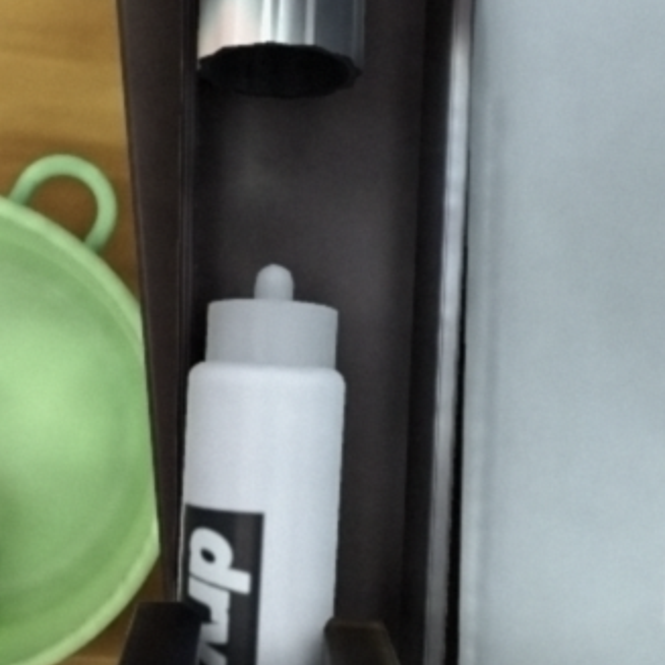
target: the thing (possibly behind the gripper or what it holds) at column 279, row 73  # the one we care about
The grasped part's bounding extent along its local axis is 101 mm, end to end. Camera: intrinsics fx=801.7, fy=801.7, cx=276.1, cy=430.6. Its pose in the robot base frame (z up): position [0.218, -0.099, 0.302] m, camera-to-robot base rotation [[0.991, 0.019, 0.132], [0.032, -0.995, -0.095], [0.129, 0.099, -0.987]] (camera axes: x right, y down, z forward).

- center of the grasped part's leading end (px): (275, 264)
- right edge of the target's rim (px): (350, 75)
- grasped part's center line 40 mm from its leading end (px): (256, 620)
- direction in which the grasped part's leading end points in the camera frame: [0.05, -1.00, -0.01]
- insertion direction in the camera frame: [0.03, -0.99, -0.10]
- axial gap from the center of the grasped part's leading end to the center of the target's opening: 21 mm
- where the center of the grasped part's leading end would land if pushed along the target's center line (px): (281, 67)

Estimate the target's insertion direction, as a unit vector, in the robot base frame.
[0.00, 1.00, 0.00]

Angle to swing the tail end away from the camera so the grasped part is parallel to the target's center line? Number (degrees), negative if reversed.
4.9

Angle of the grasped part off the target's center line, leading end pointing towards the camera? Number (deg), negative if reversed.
-4.9

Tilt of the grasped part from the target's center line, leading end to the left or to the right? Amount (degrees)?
right, 1.2 degrees

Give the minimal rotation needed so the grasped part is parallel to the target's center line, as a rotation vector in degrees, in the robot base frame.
[5, 0, 2]

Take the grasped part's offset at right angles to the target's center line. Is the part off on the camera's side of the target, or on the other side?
the camera's side

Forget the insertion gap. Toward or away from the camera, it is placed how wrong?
Too much toward the camera
